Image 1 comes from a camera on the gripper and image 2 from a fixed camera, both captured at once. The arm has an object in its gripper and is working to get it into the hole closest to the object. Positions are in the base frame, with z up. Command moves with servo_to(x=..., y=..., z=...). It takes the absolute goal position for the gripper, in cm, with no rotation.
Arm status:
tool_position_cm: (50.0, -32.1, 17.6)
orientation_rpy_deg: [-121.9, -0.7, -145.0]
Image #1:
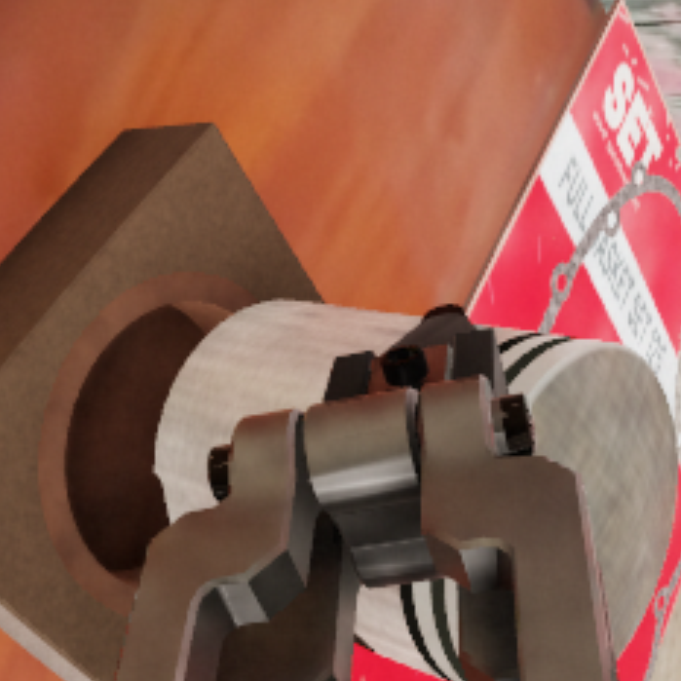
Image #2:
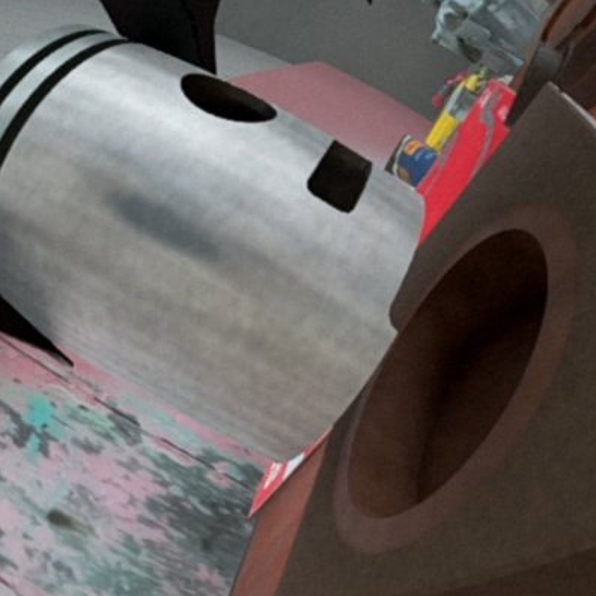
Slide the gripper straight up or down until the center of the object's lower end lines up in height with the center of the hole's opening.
servo_to(x=50.0, y=-32.1, z=16.0)

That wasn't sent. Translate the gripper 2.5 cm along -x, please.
servo_to(x=47.5, y=-32.1, z=17.6)
